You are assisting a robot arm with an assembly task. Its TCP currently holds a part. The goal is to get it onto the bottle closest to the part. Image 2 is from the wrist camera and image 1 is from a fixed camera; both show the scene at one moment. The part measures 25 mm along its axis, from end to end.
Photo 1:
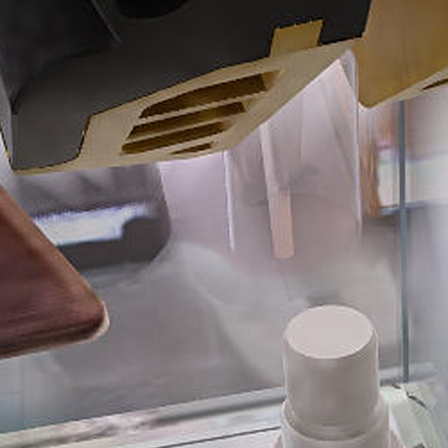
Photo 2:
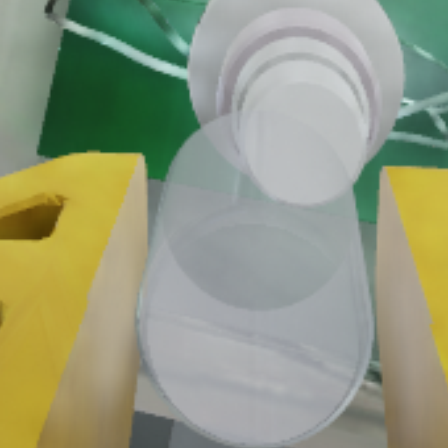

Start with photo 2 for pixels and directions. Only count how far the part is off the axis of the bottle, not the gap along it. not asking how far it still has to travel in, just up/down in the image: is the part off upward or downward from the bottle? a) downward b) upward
a

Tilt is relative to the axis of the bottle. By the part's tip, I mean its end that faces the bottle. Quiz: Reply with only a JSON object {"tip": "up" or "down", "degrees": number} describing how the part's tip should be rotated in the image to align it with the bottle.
{"tip": "down", "degrees": 4}

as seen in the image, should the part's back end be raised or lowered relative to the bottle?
it should be raised.

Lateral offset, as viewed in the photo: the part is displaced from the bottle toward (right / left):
Left

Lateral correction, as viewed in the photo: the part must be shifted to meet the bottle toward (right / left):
Right

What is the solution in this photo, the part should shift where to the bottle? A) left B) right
B
